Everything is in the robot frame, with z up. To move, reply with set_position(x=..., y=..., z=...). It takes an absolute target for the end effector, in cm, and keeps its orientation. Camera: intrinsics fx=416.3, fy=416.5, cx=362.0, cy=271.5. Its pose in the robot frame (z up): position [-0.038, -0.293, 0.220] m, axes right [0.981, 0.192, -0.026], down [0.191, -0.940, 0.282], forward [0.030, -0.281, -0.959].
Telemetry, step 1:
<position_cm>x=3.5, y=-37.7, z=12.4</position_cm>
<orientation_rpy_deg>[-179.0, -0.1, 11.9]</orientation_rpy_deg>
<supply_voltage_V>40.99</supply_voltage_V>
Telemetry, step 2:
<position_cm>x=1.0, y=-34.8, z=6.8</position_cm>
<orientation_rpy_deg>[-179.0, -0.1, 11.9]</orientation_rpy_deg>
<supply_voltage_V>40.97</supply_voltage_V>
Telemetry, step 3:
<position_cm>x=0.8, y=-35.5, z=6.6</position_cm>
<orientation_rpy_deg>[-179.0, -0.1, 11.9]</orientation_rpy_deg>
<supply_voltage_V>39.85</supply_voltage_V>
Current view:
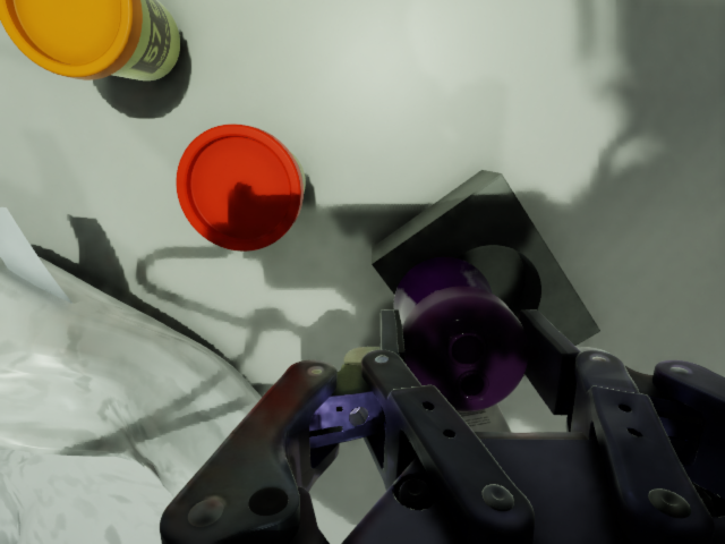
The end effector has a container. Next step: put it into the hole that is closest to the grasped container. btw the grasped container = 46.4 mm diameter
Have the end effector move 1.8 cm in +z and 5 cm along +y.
set_position(x=0.8, y=-30.5, z=8.4)

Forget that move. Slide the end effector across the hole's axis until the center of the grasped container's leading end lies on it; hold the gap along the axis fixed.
set_position(x=2.9, y=-34.7, z=6.6)

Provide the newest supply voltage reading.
39.85 V
